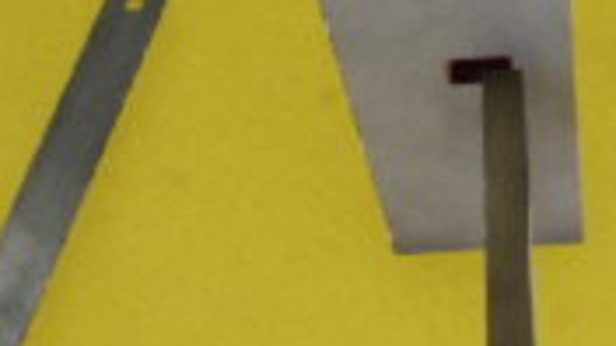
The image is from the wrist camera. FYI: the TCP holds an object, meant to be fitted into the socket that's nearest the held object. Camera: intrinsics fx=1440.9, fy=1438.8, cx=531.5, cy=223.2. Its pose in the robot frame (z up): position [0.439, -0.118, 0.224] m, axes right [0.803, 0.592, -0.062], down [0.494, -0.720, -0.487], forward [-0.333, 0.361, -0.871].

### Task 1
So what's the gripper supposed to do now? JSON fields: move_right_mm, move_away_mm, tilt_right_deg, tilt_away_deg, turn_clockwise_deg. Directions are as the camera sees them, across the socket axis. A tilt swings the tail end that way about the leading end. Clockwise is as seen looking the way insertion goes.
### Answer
{"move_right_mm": -3.4, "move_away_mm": 0.0, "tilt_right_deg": 0, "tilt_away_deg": 5, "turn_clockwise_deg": 3}
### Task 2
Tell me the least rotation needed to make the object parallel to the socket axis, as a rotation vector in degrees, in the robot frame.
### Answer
[4, 3, 0]
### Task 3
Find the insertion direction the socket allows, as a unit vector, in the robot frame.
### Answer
[-0.63, 0.78, 0.00]
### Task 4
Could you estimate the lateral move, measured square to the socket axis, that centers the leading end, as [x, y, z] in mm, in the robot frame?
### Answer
[-2.7, -2.1, 0.2]
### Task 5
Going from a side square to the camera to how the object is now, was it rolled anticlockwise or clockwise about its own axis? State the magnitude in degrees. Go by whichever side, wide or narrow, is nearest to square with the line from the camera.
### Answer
Unclear from this view: probably between 2 deg anticlockwise and 36 deg anticlockwise. I'd look again from closer, or from another side.
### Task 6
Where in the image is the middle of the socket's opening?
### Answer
(479, 70)
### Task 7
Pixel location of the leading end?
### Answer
(503, 75)
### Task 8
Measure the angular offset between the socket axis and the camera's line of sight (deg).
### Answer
55 deg
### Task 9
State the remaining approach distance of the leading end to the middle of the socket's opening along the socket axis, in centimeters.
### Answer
0.1 cm
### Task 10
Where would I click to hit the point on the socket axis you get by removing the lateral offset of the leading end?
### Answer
(479, 76)
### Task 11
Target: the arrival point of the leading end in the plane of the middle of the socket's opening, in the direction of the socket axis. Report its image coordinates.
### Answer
(503, 70)
